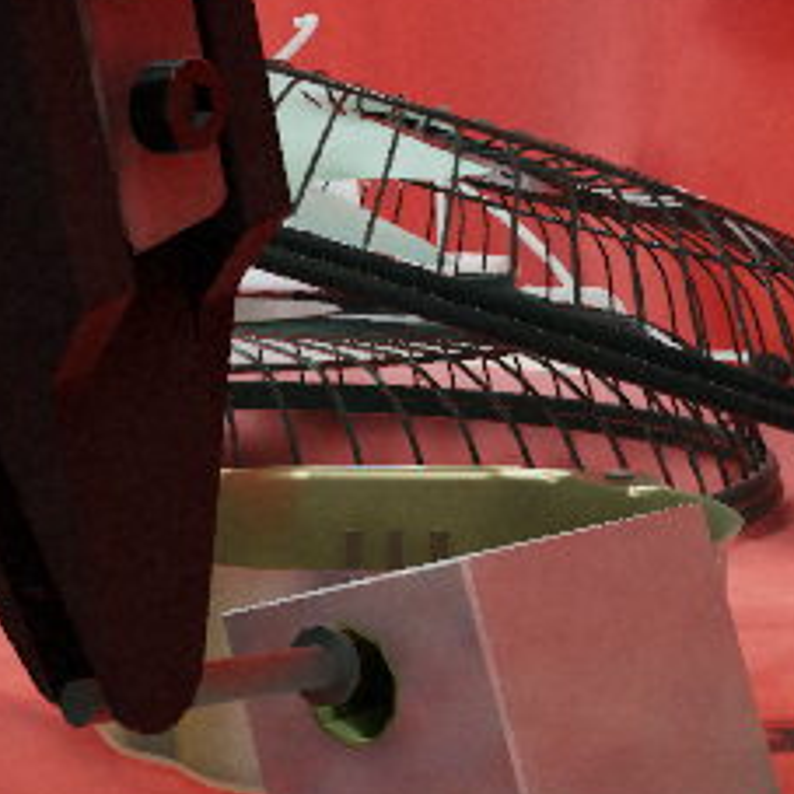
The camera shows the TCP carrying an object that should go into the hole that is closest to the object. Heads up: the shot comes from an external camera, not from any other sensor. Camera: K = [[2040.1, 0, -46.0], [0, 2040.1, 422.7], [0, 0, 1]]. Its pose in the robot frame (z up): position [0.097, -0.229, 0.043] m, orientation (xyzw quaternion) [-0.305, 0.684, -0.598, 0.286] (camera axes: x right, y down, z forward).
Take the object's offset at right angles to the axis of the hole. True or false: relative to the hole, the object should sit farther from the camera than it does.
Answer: True

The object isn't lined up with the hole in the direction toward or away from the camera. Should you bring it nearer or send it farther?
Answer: Farther

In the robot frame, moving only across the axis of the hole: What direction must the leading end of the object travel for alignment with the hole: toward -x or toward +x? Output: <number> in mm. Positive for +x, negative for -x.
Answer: 0.2

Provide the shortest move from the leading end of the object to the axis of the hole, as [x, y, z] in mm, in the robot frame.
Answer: [0.2, 0.0, -2.2]

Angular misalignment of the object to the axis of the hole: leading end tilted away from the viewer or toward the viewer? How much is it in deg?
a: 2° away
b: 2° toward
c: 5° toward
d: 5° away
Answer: a

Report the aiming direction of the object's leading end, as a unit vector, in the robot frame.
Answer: [0.01, -1.00, -0.08]

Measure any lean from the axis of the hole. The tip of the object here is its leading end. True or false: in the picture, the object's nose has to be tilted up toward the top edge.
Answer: True

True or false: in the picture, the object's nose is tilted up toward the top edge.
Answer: False
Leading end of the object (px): (338,663)
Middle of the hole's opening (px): (350,685)
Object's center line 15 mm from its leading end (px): (210,683)
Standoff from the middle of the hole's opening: 1.7 mm
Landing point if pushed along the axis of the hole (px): (352,659)
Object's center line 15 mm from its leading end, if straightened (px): (208,699)
